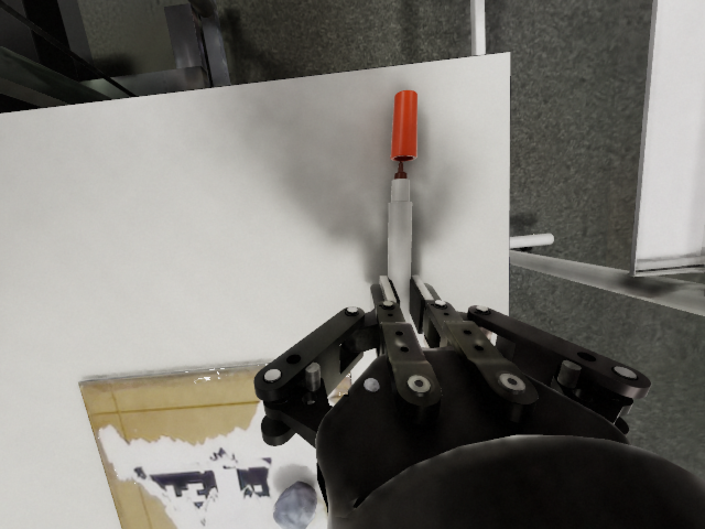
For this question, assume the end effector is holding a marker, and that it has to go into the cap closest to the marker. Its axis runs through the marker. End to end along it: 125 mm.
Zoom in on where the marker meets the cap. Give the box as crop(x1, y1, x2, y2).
crop(340, 120, 460, 240)
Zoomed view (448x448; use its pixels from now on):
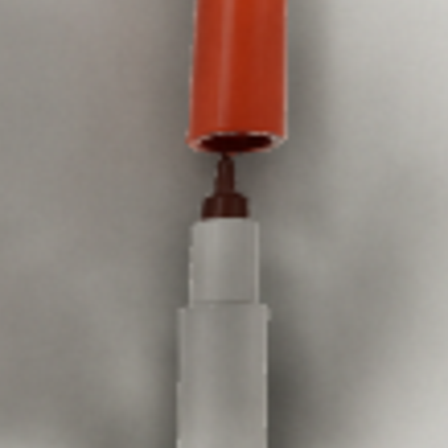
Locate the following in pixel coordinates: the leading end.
(225, 150)
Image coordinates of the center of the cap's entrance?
(235, 143)
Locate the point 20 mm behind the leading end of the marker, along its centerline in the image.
(224, 271)
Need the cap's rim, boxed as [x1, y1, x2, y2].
[199, 134, 272, 151]
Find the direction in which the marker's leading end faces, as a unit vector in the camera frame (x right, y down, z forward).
[-0.01, -0.99, -0.12]
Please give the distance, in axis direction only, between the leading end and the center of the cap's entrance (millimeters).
1.1
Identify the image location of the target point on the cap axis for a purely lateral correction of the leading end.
(235, 150)
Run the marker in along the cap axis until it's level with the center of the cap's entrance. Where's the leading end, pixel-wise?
(225, 143)
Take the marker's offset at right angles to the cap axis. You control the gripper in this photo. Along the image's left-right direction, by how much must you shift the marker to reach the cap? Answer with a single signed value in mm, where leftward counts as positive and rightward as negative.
-1.6 mm
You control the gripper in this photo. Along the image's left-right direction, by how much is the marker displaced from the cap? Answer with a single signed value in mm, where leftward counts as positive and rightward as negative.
+1.6 mm
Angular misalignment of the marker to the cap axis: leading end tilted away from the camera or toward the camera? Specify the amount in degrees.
3 deg away
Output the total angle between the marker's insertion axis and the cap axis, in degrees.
3
